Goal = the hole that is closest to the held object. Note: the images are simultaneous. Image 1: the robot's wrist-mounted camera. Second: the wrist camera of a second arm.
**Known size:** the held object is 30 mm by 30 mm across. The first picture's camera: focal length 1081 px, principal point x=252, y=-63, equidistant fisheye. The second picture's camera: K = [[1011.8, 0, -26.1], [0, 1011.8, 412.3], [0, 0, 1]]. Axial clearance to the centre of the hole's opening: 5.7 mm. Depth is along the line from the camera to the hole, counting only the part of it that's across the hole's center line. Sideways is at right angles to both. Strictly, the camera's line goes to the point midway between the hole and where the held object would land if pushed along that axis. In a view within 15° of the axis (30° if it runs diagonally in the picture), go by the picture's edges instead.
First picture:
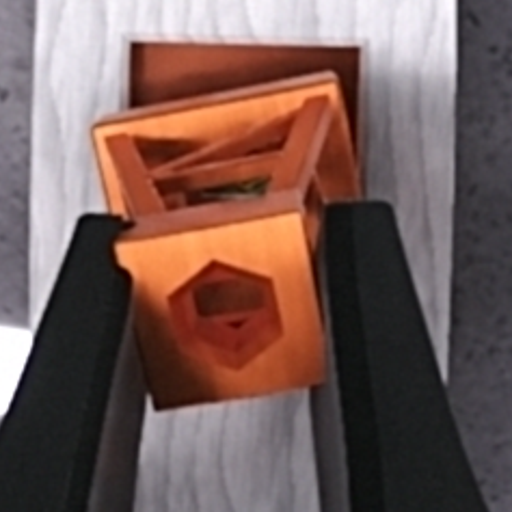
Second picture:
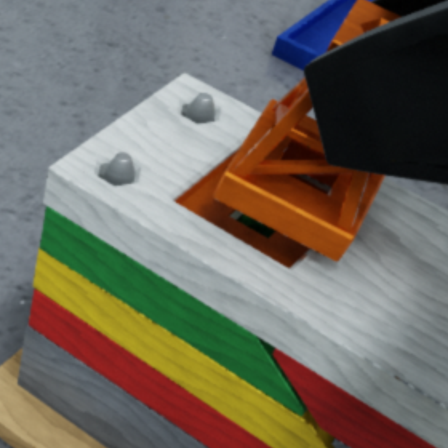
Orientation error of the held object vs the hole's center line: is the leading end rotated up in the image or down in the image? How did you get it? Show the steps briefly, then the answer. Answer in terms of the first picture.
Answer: Leading end at x=239, y=208
30 mm back along its center line: x=230, y=279
If it were straight, that would be at x=236, y=240
The difference has a component of 39.7 px down in the image
At about 9.89 px/mm, that's 39.7 / 9.89 = 4.0 mm
Its back end leans asin(4.0 / 30) = 8° that way, so its leading end points up in the image
So: Up
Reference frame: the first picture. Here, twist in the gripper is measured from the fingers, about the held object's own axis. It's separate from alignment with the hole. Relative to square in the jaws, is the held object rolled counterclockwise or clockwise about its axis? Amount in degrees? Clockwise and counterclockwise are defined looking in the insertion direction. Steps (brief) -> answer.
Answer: Across its leading end, its midline runs from x=123, y=228 to x=356, y=185
Square in the fingers, that would run from x=121, y=204 to x=358, y=209
So it's rolled about 12° counterclockwise
So: 12° counterclockwise
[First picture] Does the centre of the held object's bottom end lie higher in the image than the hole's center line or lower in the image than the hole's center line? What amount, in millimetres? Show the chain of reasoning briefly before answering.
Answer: Leading end at x=239, y=208, hole at x=242, y=160
Gap along the axis ≈ 5.7 mm
Pushed straight in, it lands at x=240, y=203
Its miss has a component of 43.2 px down in the image
Scale that way ≈ 7.55 px/mm
Offset = 43.2 / 7.55 = 5.7 mm
So: 5.7 mm lower
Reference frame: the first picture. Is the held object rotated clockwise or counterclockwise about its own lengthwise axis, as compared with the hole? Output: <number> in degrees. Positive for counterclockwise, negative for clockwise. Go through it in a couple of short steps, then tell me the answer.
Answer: Across its leading end, its midline runs from x=123, y=228 to x=356, y=185
Matched to the hole, that would run from x=121, y=203 to x=358, y=210
So it's rolled about 12° counterclockwise
So: 12
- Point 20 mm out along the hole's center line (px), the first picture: x=241, y=171
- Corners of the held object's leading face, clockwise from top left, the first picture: x=99, y=114, x=334, y=69, x=377, y=295, x=149, y=336
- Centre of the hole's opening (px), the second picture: x=266, y=198
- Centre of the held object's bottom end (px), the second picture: x=295, y=191
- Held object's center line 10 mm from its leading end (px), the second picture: x=315, y=158
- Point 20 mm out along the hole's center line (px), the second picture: x=294, y=125
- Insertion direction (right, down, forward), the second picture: [-0.07, 0.62, 0.78]
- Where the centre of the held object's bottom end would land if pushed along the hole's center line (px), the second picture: x=287, y=211
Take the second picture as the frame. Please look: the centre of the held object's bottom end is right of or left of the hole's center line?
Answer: Right
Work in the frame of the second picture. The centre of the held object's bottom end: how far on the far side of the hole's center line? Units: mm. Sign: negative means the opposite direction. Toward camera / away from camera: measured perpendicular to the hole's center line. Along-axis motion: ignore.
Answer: -2.0
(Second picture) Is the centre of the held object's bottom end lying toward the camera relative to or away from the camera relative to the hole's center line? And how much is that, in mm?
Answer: 2.0 mm toward
